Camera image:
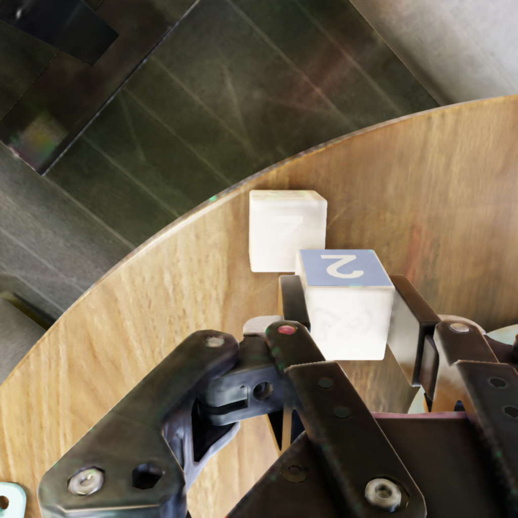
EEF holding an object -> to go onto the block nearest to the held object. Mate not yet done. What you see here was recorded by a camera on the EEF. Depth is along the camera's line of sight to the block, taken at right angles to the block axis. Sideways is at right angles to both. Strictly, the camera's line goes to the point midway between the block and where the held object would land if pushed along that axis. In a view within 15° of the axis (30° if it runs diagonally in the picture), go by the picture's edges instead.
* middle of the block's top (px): [288, 236]
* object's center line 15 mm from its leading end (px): [338, 303]
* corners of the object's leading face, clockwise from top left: [295, 248], [374, 248], [365, 315], [292, 315]
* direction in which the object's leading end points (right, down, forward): [-0.03, -0.44, 0.90]
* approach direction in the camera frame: [-0.05, -0.27, 0.96]

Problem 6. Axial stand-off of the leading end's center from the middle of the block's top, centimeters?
Hard to tell when looking along the axis: probably 0.00 to 1.40 cm. A look from the side would help.
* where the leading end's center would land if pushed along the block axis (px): [327, 276]

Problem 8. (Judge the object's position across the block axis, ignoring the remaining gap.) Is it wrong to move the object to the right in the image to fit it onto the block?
Yes

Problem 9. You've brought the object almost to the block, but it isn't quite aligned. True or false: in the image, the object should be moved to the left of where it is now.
True

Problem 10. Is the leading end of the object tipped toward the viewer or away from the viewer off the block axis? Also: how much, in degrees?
9 degrees toward

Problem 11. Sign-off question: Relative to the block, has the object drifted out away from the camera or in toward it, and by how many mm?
Out away from the camera, 22.4 mm

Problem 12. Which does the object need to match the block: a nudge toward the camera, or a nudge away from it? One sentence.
It needs a nudge toward the camera.

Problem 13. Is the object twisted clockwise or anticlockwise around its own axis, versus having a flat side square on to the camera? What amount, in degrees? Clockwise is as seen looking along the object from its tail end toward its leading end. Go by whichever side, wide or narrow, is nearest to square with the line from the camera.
21 degrees clockwise

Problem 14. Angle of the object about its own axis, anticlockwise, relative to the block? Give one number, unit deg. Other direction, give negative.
0

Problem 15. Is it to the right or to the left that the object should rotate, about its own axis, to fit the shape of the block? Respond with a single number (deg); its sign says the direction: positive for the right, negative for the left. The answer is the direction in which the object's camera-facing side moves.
0

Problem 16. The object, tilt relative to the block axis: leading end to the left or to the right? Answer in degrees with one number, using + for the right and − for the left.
6

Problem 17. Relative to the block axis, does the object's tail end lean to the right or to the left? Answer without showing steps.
left
